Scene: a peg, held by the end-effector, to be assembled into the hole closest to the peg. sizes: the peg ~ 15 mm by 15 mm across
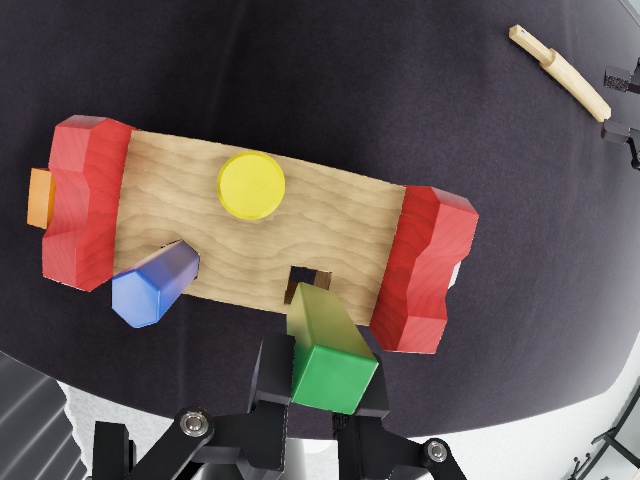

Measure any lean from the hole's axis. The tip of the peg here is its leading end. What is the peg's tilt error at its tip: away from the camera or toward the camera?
The tip is off by 5° away from the camera.
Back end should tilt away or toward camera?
away
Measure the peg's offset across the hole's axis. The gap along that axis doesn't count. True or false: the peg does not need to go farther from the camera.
True
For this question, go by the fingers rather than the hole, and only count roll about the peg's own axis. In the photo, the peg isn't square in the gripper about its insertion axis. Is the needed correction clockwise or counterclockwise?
Counterclockwise
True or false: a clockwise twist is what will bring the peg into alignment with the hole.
False
